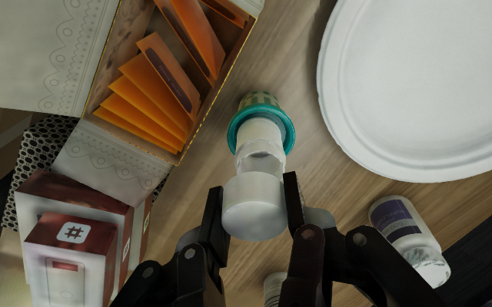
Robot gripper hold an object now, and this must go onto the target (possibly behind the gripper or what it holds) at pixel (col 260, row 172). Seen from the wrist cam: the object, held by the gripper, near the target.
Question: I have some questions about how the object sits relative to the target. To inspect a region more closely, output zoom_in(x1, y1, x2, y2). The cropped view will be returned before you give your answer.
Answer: zoom_in(200, 100, 330, 230)
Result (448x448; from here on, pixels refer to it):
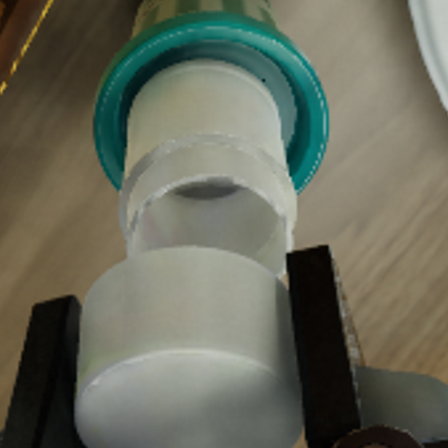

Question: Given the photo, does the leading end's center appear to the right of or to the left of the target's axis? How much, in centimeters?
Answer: 0.35 cm left

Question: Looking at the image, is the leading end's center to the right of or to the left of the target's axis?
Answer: Left

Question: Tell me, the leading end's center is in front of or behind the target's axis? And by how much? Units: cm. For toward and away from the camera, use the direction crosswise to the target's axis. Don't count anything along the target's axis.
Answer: 0.53 cm in front

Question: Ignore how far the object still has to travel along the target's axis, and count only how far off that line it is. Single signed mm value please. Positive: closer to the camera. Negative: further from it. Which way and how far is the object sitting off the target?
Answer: 5.3

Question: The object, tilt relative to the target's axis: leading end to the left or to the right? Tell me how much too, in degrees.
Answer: 0°

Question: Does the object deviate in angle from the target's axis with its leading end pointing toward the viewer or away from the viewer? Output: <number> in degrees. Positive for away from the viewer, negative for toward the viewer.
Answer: -12

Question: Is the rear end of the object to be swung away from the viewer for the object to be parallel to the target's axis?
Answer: No
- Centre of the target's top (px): (208, 248)
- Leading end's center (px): (188, 319)
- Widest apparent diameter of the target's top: 167 px
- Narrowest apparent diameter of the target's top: 139 px
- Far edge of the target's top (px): (209, 315)
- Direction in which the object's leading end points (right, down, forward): [0.01, -0.67, 0.74]
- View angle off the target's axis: 34°

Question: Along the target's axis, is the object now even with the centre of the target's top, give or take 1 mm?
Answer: No
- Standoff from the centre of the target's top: 2.76 cm
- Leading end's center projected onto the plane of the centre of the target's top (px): (188, 223)
